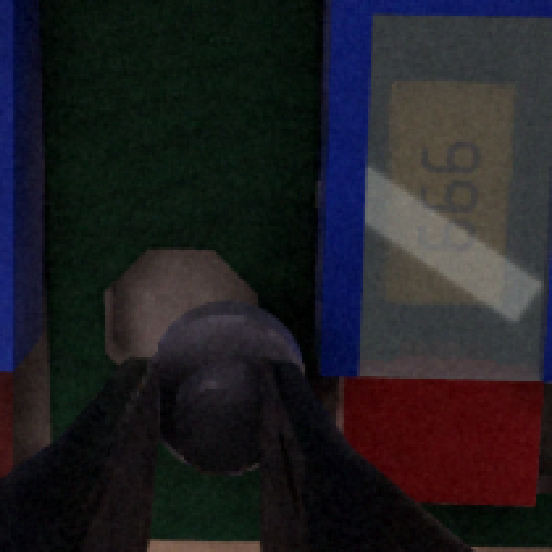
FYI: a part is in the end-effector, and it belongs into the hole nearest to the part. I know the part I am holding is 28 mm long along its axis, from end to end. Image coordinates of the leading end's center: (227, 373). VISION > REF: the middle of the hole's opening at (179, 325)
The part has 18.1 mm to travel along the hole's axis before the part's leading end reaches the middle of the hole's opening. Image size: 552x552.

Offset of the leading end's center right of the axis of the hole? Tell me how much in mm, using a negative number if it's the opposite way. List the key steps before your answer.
Leading end at (227, 373), hole at (179, 325)
Gap along the axis ≈ 18.1 mm
Pushed straight in, it lands at (232, 341)
Its miss has a component of 54.6 px right
Scale that way ≈ 5.27 px/mm
Offset = 54.6 / 5.27 = 10.4 mm
So: +10.4

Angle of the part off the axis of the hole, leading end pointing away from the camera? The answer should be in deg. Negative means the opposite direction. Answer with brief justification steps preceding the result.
If it were straight, the part would be seen about 19° from end-on
It's seen about 17° from end-on
Its tail end leans 19 - 17 = 2° closer to the camera, so its leading end points farther from the camera
So: +2

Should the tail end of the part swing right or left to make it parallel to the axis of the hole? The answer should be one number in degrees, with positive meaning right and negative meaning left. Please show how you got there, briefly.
Leading end at (227, 373)
20 mm back along its center line: (223, 412)
If it were straight, that would be at (221, 418)
The difference has a component of 0.5 px right
At about 6.64 px/mm, that's 0.5 / 6.64 = 0.1 mm
Its tail end leans asin(0.1 / 20) = 0° that way
So: 0

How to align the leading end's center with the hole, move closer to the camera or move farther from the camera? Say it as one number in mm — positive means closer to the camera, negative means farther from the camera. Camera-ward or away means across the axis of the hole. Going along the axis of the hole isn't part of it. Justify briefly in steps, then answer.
Leading end at (227, 373), hole at (179, 325)
Gap along the axis ≈ 18.1 mm
Pushed straight in, it lands at (232, 341)
Its miss has a component of 4.4 px farther from the camera
Scale that way ≈ 5.08 px/mm
Offset = 4.4 / 5.08 = 0.9 mm
So: +0.9

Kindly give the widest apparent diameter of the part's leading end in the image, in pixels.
152

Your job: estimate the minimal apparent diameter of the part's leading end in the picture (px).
147

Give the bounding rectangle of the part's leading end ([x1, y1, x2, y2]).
[152, 299, 303, 446]

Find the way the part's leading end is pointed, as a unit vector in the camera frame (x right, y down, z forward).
[0.01, -0.10, 0.99]

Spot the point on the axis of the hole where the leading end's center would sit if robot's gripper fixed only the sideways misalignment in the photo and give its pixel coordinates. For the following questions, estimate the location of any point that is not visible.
(169, 355)

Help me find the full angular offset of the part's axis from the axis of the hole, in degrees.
3
